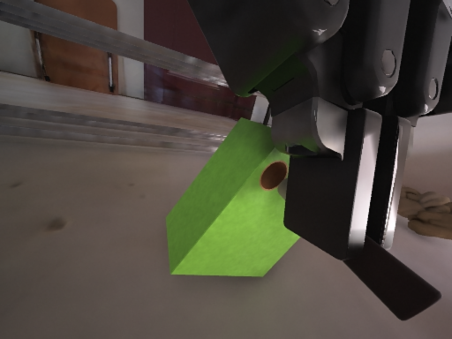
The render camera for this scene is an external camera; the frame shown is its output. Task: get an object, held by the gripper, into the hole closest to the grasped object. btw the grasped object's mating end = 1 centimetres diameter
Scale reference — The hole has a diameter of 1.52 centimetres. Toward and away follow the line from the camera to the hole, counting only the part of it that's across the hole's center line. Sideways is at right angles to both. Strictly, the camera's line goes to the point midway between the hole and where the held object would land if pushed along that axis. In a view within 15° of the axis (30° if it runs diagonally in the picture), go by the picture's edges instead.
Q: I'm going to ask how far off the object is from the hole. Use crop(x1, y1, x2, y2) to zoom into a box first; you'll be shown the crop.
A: crop(230, 100, 330, 200)
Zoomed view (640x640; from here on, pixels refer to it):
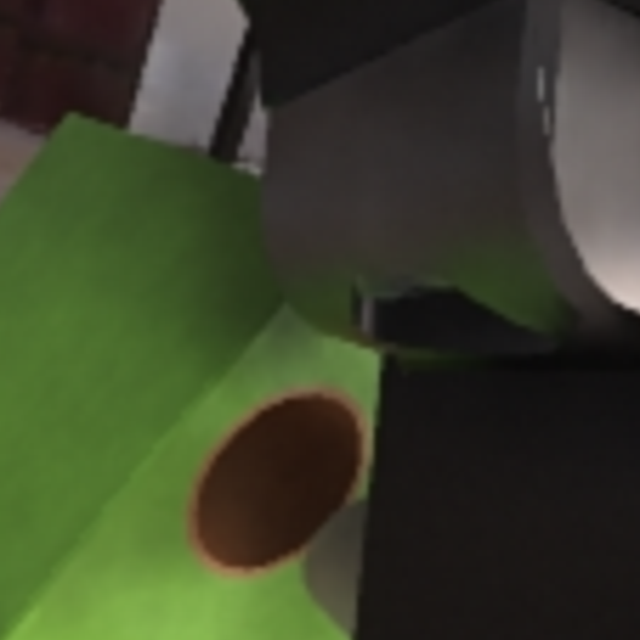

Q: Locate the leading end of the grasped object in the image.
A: [359, 547]

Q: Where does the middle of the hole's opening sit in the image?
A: [280, 485]

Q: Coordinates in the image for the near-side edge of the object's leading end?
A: [321, 518]

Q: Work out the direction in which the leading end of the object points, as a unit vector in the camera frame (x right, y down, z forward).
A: [-0.27, -0.48, 0.84]

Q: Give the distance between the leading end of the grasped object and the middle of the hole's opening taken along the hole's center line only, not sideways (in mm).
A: 6.8

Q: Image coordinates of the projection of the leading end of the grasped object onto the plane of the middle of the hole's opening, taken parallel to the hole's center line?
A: [296, 501]

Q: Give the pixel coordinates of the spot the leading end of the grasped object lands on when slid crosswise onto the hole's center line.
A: [344, 531]

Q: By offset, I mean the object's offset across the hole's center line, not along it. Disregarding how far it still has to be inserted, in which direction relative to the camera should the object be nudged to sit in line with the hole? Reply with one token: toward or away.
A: toward

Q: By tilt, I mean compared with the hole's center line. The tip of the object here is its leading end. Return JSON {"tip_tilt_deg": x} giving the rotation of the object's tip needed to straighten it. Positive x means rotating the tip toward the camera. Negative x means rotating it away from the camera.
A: {"tip_tilt_deg": 5}
